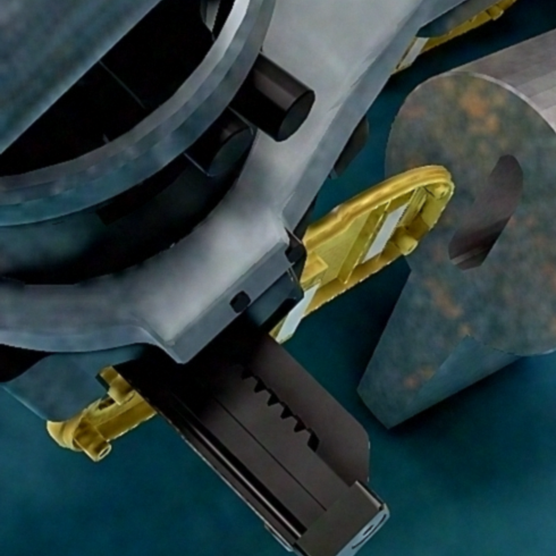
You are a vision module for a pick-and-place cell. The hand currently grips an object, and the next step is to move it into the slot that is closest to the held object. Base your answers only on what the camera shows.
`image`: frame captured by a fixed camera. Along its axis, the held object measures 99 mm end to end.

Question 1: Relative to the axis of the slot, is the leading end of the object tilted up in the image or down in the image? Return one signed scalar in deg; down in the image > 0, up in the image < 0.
-5
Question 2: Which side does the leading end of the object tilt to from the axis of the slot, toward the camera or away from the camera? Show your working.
Leading end at (437, 197)
50 mm back along its center line: (265, 303)
If it were straight, that would be at (246, 283)
The difference has a component of 7.4 px toward the camera
At about 3.13 px/mm, that's 7.4 / 3.13 = 2.4 mm
Its tail end leans asin(2.4 / 50) = 3° that way, so its leading end points away from the camera
Answer: away
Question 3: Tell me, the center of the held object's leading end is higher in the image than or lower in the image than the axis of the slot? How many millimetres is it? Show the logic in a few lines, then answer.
Leading end at (437, 197), slot at (487, 217)
Gap along the axis ≈ 15.0 mm
Pushed straight in, it lands at (489, 174)
Its miss has a component of 37.9 px up in the image
Scale that way ≈ 4.91 px/mm
Offset = 37.9 / 4.91 = 7.7 mm
Answer: higher, 7.7 mm
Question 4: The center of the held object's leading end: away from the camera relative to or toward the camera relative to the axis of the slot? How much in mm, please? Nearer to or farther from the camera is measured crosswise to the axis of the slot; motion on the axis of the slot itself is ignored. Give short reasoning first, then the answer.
Leading end at (437, 197), slot at (487, 217)
Gap along the axis ≈ 15.0 mm
Pushed straight in, it lands at (489, 174)
Its miss has a component of 19.2 px toward the camera
Scale that way ≈ 3.27 px/mm
Offset = 19.2 / 3.27 = 5.9 mm
Answer: toward, 5.9 mm
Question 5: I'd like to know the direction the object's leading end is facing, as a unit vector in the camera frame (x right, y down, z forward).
[0.63, -0.42, 0.66]
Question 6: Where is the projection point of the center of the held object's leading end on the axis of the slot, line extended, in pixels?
(436, 241)
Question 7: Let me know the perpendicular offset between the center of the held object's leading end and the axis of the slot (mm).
9.7 mm
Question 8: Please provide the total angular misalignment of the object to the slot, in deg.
6 degrees
